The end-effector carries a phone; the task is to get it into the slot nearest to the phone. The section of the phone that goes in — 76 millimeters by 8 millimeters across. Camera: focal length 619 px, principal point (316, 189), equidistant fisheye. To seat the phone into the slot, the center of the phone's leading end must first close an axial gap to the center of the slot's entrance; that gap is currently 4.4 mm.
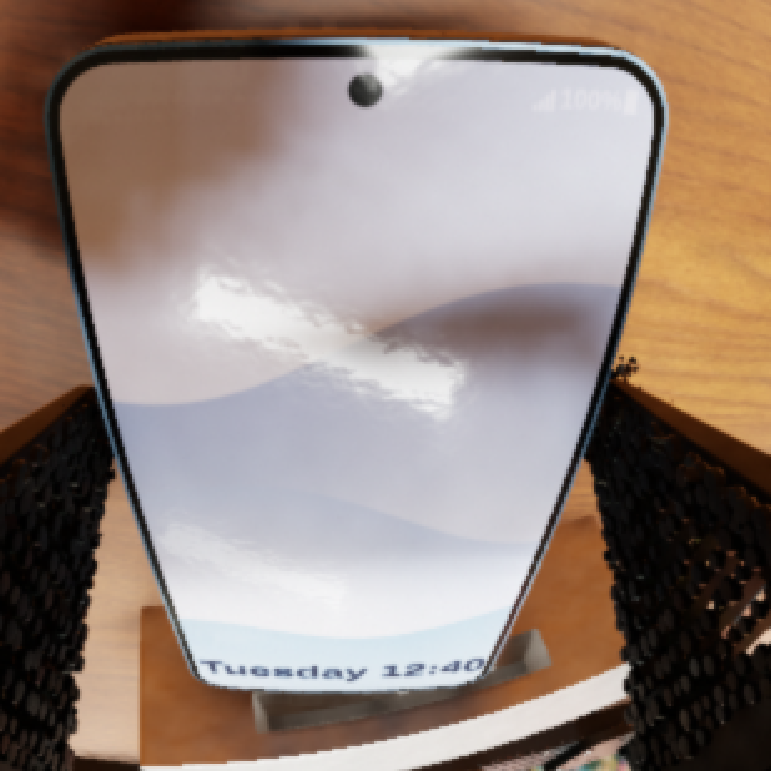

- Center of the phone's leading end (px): (339, 681)
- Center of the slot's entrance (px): (404, 687)
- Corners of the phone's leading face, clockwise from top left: (215, 663), (462, 662), (466, 686), (212, 688)
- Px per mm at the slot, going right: 3.7
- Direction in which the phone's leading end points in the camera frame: [0.00, 0.93, 0.37]
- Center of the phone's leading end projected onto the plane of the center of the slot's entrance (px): (341, 686)
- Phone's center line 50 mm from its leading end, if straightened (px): (321, 603)
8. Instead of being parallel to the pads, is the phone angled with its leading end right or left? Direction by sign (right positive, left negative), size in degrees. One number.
0
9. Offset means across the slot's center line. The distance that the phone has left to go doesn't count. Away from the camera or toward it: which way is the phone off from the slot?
away
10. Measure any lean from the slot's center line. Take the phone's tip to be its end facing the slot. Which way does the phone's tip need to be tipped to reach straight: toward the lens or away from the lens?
Away from the lens, by 2°.
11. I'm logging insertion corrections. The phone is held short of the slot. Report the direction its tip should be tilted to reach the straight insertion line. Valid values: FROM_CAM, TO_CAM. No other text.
FROM_CAM
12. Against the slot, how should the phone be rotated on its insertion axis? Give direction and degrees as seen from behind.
Anticlockwise 9°
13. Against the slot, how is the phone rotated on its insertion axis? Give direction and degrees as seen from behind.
Clockwise 9°
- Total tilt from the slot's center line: 6°
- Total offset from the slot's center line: 16.9 mm
